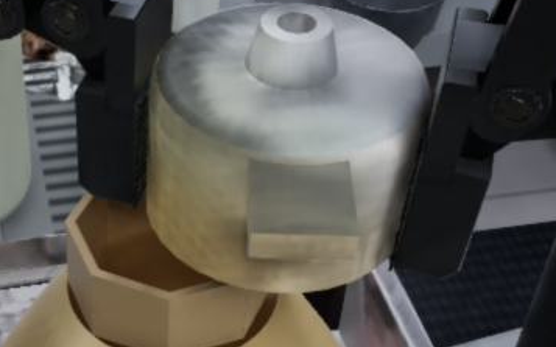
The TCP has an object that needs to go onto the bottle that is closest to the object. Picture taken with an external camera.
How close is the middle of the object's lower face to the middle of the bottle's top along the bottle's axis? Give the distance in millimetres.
4.1 mm

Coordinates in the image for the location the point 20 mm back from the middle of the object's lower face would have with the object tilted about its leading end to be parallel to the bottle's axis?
[286, 94]

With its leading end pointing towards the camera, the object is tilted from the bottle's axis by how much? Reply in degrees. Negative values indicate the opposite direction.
1

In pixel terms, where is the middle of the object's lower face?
[273, 207]

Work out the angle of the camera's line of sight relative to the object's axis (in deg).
50°

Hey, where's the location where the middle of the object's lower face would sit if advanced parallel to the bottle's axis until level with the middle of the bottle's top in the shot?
[271, 228]

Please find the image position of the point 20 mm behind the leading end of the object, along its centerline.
[287, 92]

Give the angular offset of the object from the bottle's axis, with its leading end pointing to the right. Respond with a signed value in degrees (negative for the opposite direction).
0

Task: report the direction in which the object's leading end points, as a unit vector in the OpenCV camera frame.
[0.02, 0.73, 0.69]

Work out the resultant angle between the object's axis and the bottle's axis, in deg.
1°
